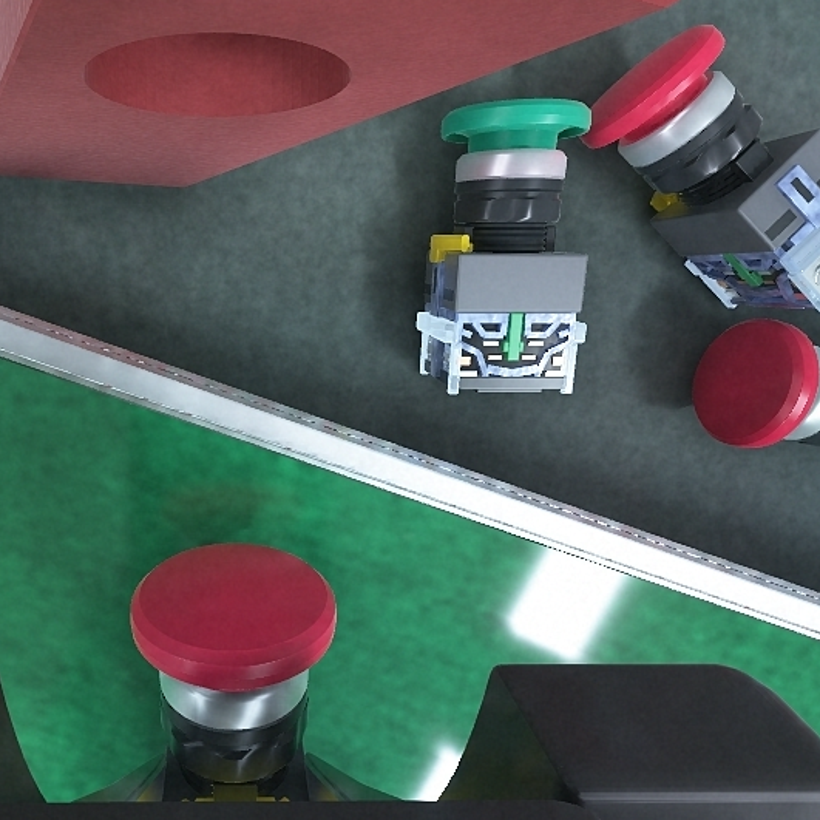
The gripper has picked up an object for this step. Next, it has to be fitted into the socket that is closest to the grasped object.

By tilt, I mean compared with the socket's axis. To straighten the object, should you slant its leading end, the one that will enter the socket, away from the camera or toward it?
away
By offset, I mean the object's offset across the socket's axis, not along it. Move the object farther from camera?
No
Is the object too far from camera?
Yes
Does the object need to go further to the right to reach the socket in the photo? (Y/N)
N
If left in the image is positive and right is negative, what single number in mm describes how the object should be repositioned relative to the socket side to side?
+2.1 mm
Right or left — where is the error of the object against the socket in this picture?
Right
